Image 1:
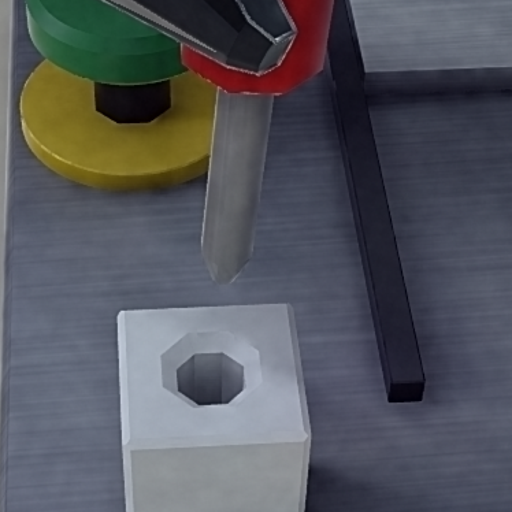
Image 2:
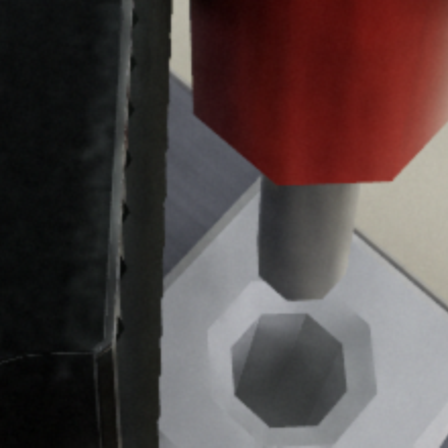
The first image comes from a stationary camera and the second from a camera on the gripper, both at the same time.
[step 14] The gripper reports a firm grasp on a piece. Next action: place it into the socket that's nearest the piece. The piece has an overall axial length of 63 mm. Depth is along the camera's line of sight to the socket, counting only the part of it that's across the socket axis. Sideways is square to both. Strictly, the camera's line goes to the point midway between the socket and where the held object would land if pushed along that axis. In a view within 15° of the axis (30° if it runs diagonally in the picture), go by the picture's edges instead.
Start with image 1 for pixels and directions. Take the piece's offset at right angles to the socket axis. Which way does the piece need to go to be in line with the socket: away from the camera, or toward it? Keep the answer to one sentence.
It needs to go toward the camera.

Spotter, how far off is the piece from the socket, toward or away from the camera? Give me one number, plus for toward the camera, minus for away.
-0.8 mm

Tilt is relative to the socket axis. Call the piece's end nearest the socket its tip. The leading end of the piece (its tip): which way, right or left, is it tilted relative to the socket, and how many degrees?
Left, 4°

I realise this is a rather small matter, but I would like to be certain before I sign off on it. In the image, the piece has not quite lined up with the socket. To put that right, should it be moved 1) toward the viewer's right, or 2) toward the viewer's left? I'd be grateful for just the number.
2

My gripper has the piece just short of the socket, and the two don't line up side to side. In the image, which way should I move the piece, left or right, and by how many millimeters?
Left, 1.3 mm

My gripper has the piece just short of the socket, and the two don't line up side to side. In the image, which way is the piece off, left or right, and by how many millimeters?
Right, 1.3 mm

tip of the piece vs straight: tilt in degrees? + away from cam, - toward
-2°

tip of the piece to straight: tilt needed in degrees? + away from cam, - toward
+2°
